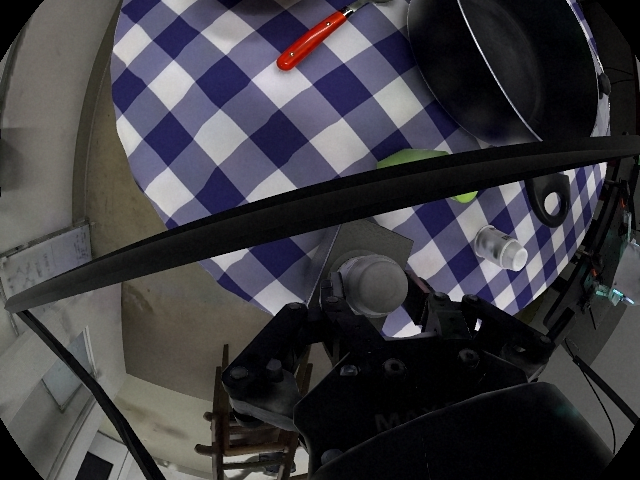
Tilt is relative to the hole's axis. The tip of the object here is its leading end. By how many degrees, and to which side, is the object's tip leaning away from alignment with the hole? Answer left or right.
5 degrees, right
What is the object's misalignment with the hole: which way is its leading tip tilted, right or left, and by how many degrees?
Right, 5 degrees
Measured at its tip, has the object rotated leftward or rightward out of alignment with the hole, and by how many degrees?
Rightward, 5°
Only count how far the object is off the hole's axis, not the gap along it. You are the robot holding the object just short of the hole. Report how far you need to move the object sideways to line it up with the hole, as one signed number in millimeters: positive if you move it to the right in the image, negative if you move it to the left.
+2.2 mm
